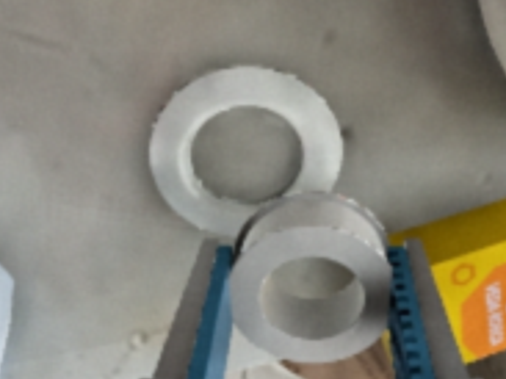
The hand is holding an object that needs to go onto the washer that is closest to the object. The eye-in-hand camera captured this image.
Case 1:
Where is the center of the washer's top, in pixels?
[246, 157]

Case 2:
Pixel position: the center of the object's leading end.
[312, 260]

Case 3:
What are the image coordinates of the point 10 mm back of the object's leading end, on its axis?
[312, 285]

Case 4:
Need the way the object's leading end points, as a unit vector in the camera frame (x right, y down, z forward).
[-0.03, -0.38, 0.92]

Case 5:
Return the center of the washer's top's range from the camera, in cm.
17.0 cm

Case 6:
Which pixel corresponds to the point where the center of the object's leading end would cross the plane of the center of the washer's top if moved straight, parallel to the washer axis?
[293, 193]

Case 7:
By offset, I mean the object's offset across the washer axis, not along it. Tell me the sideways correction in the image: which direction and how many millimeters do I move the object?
Left, 10.2 mm

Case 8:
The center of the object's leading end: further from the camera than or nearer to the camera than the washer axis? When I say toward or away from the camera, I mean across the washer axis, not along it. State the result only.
further

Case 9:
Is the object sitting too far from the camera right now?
Yes

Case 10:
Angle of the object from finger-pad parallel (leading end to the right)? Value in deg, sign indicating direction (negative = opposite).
0

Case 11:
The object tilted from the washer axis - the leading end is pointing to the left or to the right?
right

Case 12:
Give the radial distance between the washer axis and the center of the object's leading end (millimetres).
17.3
